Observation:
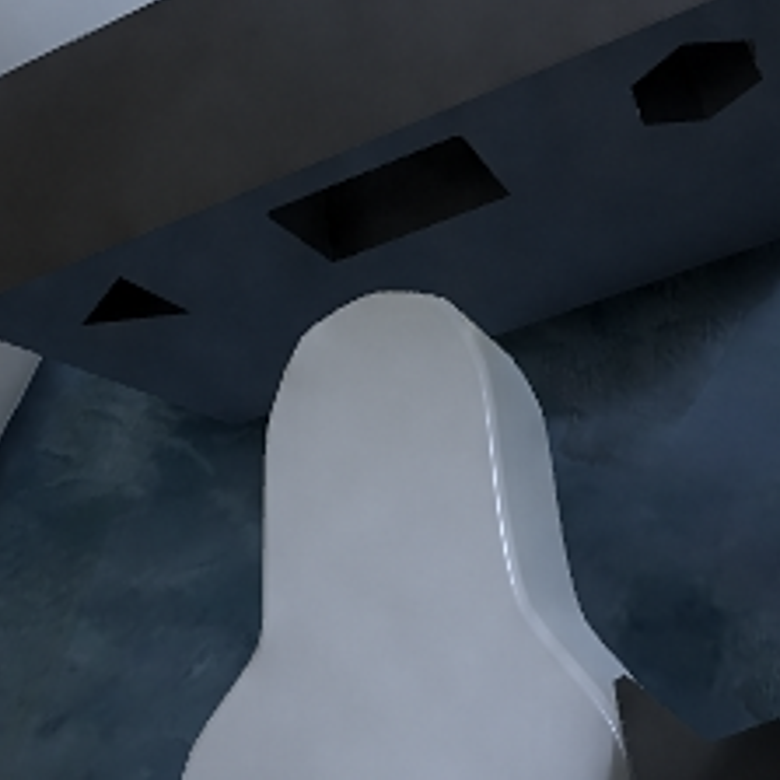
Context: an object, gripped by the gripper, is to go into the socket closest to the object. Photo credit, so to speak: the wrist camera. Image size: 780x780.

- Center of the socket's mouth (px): (391, 203)
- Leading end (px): (402, 317)
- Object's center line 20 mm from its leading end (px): (409, 472)
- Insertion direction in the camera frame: [-0.19, -0.85, 0.49]
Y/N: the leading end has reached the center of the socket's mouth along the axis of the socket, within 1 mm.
No
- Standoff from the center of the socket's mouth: 21.8 mm
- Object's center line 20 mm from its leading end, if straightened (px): (428, 470)
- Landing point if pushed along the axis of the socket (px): (378, 175)
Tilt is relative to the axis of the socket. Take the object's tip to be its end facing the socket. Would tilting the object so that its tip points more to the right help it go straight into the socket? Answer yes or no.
no
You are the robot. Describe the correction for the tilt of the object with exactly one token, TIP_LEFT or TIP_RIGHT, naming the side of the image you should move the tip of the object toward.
TIP_LEFT
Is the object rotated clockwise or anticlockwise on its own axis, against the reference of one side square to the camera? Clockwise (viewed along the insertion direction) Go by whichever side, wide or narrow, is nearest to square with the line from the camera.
Anticlockwise
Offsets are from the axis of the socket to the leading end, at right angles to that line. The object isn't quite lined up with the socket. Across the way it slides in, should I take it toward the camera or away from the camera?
away
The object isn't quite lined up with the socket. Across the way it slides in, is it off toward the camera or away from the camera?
toward
